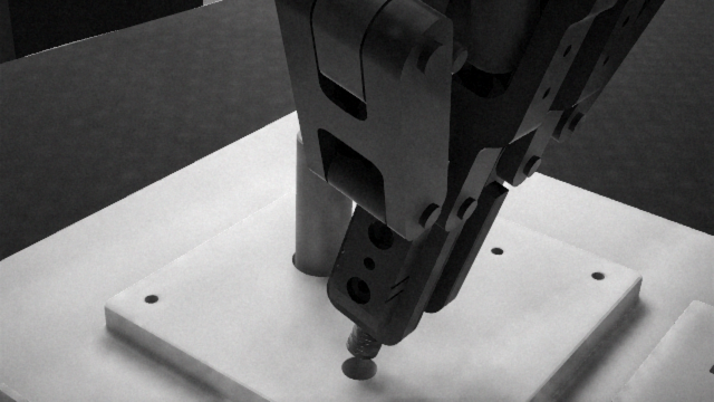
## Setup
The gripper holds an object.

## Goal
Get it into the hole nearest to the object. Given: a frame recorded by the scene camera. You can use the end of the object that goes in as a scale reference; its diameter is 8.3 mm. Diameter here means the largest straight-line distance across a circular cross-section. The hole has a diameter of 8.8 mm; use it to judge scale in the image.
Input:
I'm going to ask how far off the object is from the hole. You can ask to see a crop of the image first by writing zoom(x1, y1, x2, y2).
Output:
zoom(310, 282, 430, 402)
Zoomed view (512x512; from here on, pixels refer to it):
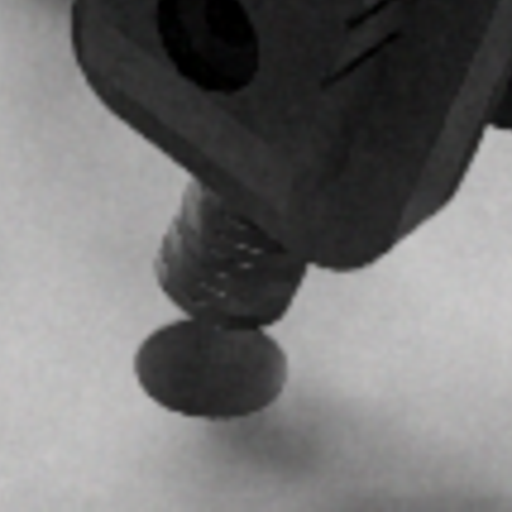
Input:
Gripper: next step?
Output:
Swing the object's tail end 16° left and 5° away from the camera, pivoting on its bottom. Then guide it straight in.
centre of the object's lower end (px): (222, 281)
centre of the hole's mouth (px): (212, 366)
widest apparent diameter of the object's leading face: 143 px
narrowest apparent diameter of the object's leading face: 95 px
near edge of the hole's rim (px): (209, 416)
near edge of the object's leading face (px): (218, 332)
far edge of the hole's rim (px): (215, 317)
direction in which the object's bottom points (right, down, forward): [-0.31, 0.77, 0.56]
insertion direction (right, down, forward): [-0.04, 0.86, 0.51]
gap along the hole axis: 6.5 mm
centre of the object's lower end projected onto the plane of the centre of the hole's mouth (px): (218, 368)
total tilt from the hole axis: 17°
